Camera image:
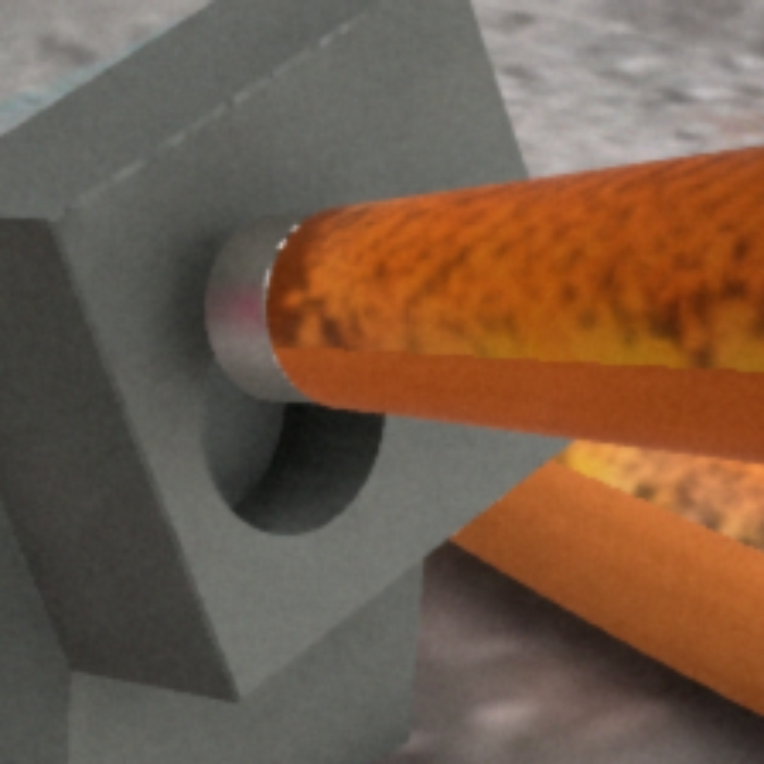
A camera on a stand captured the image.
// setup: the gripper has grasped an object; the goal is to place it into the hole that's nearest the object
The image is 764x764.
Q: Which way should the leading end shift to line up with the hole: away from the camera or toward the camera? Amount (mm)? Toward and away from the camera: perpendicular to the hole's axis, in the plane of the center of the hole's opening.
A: 9.3 mm away
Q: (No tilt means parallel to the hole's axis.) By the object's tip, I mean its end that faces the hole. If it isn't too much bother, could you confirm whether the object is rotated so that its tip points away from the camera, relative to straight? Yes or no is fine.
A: Yes
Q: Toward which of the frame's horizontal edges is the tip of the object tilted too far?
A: Toward the bottom edge
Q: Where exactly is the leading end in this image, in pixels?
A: [269, 307]
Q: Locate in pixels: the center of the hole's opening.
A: [294, 412]
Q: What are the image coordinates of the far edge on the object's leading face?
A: [340, 314]
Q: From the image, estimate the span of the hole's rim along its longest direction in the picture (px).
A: 248
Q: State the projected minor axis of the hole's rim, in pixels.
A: 183
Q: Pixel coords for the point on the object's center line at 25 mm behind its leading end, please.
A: [443, 307]
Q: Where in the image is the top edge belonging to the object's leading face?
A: [275, 215]
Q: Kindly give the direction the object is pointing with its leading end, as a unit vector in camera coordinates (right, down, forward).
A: [-0.56, -0.05, 0.83]
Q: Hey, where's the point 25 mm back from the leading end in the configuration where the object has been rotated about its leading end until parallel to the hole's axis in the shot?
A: [457, 321]
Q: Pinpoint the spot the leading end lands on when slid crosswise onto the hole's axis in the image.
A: [332, 416]
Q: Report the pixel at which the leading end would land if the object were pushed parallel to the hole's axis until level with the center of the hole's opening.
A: [231, 305]
